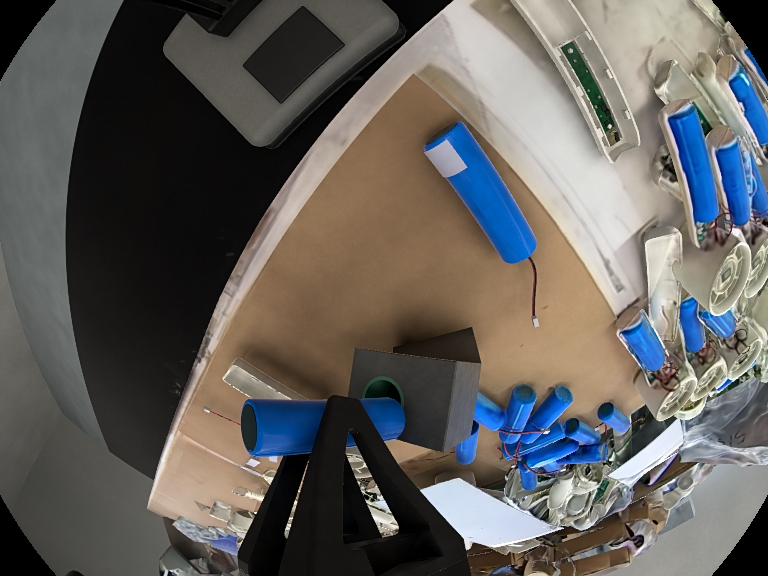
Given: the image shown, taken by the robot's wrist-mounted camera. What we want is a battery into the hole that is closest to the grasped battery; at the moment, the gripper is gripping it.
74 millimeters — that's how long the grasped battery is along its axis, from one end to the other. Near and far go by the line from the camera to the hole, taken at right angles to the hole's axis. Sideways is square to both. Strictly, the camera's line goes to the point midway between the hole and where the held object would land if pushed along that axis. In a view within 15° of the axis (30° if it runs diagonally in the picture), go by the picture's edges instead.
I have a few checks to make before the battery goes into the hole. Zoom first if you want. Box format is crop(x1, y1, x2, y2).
crop(260, 290, 490, 520)
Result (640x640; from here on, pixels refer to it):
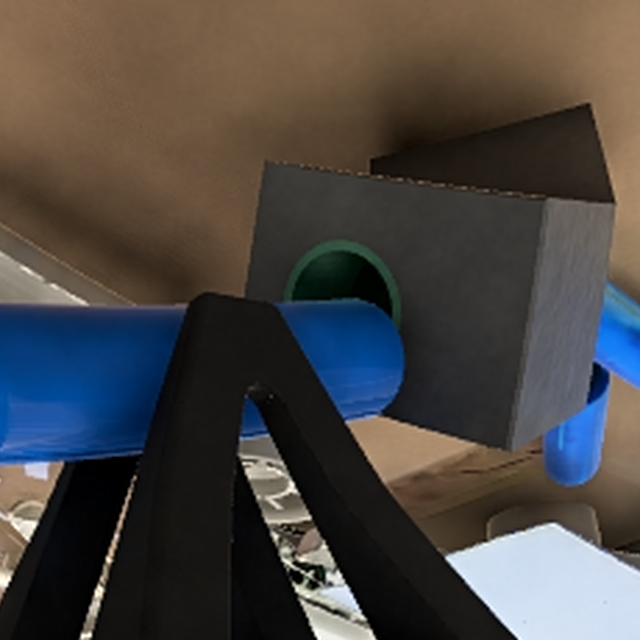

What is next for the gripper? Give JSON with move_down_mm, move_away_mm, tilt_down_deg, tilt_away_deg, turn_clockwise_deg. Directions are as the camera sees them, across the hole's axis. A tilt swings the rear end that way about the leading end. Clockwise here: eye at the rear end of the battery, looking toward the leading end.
{"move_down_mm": -9.5, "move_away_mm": 4.9, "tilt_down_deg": 2, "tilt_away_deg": -11, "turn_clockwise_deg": 0}

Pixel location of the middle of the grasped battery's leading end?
x=363, y=358

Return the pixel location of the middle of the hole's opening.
x=339, y=311

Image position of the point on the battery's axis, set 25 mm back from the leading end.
x=256, y=370

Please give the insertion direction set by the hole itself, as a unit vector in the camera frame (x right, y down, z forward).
[0.56, 0.25, 0.79]

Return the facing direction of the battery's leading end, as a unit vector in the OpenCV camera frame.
[0.72, 0.21, 0.67]

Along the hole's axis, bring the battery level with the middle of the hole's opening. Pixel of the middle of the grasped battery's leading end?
x=368, y=357
